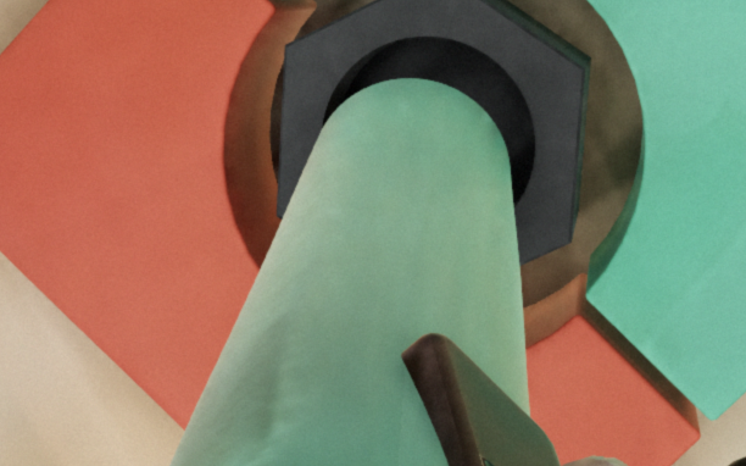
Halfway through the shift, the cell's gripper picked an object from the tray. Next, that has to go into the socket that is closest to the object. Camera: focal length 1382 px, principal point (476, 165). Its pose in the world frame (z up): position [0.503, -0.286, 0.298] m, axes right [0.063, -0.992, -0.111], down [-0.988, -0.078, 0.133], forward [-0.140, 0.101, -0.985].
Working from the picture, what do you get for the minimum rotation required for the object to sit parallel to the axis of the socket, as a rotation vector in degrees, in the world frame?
[-7, 8, 0]
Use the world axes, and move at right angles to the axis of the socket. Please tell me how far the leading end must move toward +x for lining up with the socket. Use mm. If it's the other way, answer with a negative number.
4.9
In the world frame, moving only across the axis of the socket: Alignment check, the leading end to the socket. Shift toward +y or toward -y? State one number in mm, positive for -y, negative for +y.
1.8
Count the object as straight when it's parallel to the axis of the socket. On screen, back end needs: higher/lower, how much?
Higher, 8°
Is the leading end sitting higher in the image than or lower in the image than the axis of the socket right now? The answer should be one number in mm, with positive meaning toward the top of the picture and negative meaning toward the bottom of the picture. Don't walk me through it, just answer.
-4.7
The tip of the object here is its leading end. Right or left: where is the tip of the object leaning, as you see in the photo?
left
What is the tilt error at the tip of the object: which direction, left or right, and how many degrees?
Left, 6°
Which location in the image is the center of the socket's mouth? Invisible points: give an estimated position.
(427, 144)
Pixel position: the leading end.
(411, 172)
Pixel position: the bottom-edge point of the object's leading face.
(412, 266)
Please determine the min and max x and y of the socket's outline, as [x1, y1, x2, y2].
[321, 37, 534, 249]
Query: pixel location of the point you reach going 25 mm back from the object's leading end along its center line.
(404, 214)
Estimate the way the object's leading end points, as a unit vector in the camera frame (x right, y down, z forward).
[0.00, -0.28, 0.96]
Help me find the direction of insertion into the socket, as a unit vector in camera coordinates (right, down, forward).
[0.11, -0.13, 0.98]
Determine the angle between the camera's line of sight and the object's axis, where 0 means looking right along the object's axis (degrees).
17
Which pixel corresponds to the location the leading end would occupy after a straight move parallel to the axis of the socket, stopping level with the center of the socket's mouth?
(416, 168)
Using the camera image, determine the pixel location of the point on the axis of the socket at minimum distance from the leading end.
(422, 148)
